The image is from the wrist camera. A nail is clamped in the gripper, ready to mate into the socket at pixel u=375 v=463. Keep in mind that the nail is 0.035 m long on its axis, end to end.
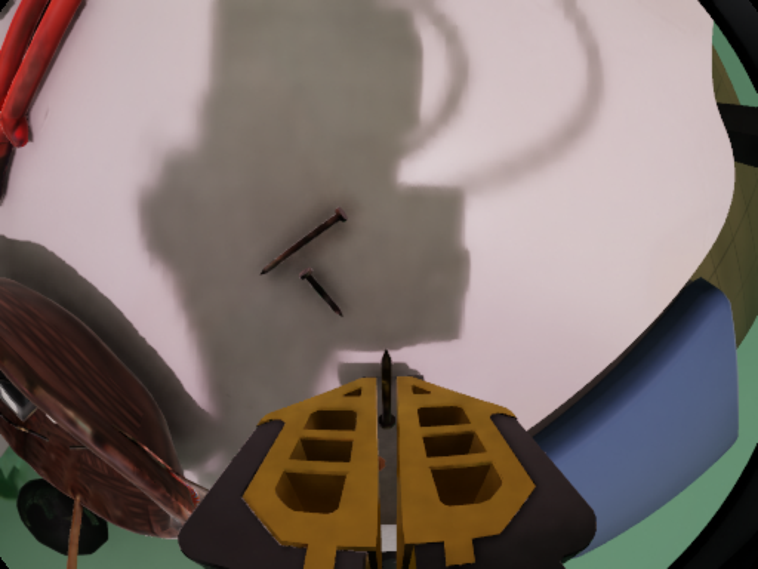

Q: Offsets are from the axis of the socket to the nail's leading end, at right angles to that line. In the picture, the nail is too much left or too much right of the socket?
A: Too much right
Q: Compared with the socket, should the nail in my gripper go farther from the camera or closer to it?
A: It should go closer to the camera.
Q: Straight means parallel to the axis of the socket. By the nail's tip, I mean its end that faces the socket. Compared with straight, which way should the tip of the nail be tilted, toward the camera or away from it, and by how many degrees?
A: Toward the camera, 7°
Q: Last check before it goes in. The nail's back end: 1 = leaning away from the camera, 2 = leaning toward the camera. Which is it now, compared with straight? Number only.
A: 2
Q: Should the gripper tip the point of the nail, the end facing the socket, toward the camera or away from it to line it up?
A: Toward the camera
